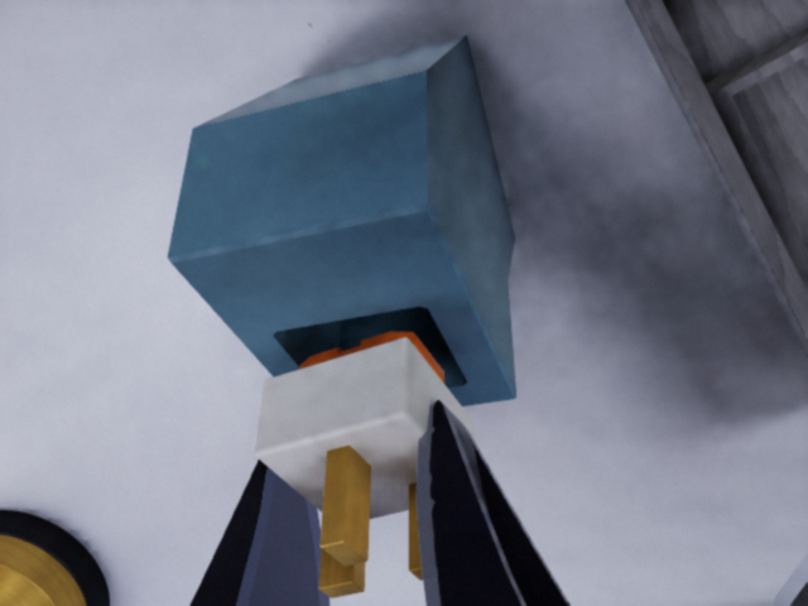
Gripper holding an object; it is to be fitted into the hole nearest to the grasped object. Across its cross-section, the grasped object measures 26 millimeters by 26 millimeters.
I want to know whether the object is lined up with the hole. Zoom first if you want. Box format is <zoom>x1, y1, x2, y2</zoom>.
<zoom>130, 106, 630, 606</zoom>
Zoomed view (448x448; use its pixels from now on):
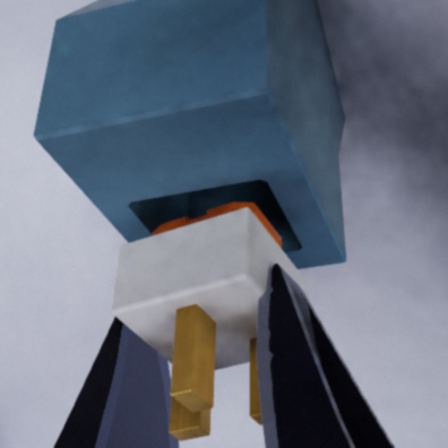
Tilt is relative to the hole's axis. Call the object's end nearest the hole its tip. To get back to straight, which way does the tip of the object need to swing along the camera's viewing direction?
Toward the camera
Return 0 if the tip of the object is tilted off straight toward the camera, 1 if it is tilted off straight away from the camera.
1
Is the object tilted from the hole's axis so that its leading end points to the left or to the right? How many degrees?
right, 0.2°
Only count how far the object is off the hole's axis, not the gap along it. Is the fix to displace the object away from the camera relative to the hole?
Yes
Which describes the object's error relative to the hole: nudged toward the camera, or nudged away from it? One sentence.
It's nudged toward the camera.
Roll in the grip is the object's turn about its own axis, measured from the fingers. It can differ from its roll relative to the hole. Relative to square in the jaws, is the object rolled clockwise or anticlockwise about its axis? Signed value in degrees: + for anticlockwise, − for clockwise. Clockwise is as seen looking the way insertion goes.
-0.5
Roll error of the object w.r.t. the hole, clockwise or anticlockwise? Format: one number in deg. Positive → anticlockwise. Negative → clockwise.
8.3
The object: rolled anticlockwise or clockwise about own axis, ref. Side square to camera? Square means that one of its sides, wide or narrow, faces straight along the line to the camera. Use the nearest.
anticlockwise
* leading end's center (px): (216, 234)
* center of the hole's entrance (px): (218, 227)
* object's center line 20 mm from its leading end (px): (213, 328)
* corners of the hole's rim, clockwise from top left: (125, 203), (265, 178), (303, 249), (180, 268)
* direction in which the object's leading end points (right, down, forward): [0.01, -0.76, 0.65]
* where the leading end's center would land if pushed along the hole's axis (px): (217, 218)
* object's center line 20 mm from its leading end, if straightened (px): (213, 334)
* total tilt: 6.5°
